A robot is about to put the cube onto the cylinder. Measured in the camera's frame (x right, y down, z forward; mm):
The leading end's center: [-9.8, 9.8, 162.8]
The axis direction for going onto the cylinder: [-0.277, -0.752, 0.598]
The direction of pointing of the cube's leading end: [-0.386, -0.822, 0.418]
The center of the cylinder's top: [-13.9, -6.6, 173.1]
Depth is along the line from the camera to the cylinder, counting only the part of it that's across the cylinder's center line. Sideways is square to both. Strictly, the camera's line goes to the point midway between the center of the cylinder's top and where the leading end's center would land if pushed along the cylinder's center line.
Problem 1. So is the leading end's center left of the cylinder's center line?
yes

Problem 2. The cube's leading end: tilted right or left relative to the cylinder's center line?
left

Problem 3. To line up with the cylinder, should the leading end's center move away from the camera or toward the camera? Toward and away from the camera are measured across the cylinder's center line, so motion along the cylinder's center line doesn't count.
toward

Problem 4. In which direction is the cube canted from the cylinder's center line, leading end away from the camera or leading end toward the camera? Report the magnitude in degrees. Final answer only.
11° toward
